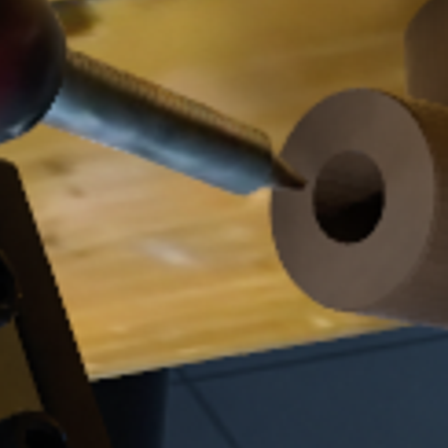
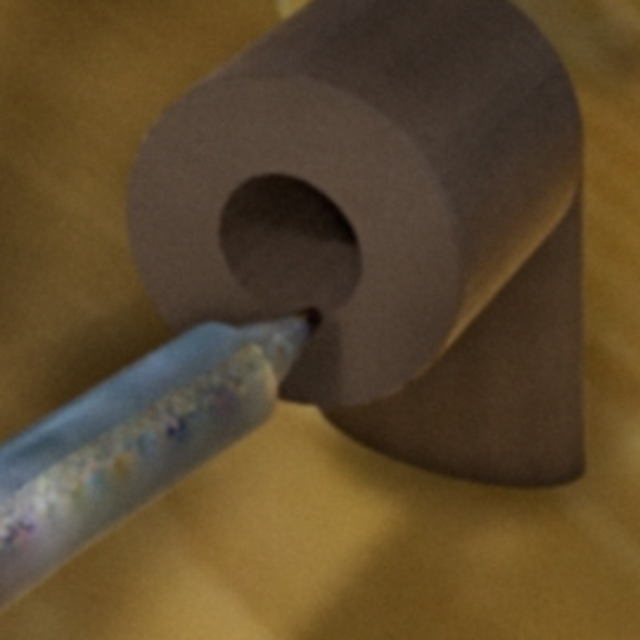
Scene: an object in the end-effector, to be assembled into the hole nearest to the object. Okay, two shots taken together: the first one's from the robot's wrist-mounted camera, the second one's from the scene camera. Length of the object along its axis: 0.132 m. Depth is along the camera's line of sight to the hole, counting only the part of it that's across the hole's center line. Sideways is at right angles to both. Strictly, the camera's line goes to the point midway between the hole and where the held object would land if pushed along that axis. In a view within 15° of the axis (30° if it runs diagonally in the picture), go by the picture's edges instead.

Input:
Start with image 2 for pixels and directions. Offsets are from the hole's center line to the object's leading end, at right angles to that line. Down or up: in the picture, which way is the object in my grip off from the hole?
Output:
down
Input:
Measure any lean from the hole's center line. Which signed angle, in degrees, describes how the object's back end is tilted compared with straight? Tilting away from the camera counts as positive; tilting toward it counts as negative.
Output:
+6°
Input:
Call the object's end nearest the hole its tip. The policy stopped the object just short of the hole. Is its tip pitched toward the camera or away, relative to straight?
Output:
Its tip is pitched toward the camera.
